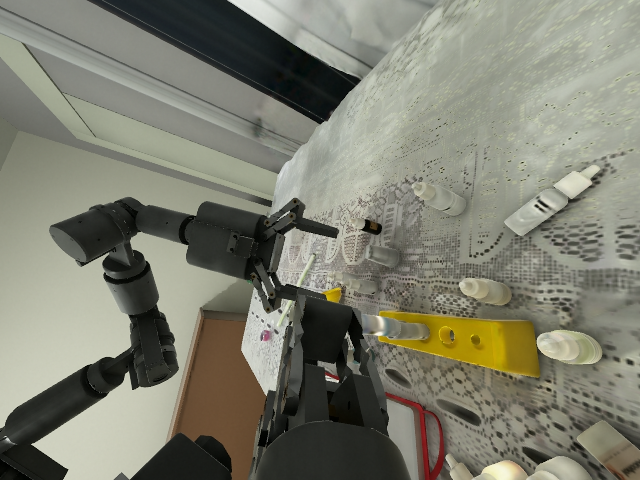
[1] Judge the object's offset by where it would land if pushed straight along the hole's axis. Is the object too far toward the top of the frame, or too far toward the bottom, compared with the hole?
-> Too far toward the top
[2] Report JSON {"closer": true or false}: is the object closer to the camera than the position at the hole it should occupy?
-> {"closer": false}
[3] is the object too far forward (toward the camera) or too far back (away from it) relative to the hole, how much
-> too far back, 3.0 mm
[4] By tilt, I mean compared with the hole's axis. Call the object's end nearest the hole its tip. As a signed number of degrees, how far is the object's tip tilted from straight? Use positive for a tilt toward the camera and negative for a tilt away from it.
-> +9°
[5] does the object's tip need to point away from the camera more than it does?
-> yes
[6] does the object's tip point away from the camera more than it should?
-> no
